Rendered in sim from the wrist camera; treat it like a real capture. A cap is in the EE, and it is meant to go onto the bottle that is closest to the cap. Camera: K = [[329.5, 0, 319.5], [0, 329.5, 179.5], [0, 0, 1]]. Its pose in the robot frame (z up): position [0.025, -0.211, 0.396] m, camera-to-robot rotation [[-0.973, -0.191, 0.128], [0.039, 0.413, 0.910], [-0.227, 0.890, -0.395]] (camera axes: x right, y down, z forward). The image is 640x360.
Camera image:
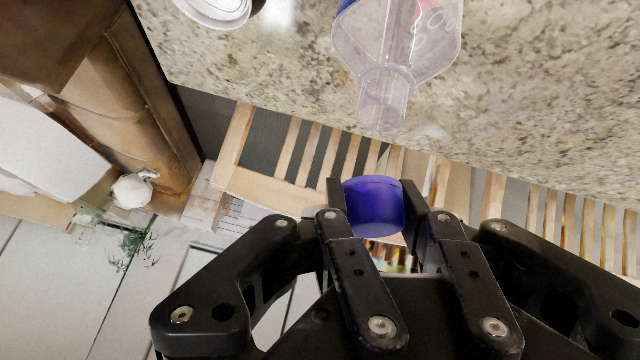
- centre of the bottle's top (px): [379, 118]
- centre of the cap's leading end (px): [369, 188]
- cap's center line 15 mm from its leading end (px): [371, 216]
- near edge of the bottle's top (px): [382, 102]
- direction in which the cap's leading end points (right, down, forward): [0.00, -0.90, 0.43]
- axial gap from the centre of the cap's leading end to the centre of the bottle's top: 35.9 mm
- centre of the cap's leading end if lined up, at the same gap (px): [367, 179]
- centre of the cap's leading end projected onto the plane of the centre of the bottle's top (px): [380, 128]
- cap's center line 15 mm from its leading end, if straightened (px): [364, 216]
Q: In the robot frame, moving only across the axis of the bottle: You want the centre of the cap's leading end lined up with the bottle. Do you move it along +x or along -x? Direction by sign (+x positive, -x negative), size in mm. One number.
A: 1.9
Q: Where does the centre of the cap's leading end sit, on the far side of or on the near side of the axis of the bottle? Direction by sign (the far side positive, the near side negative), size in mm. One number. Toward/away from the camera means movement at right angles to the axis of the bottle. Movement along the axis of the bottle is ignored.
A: 9.0
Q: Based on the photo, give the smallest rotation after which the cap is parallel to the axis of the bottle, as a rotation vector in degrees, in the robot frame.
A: [-1, 13, 0]
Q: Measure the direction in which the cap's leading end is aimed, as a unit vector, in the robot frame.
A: [0.23, 0.01, -0.97]
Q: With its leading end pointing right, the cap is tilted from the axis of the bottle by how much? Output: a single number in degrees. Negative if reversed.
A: -13
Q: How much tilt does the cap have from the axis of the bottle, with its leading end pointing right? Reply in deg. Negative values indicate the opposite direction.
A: -13
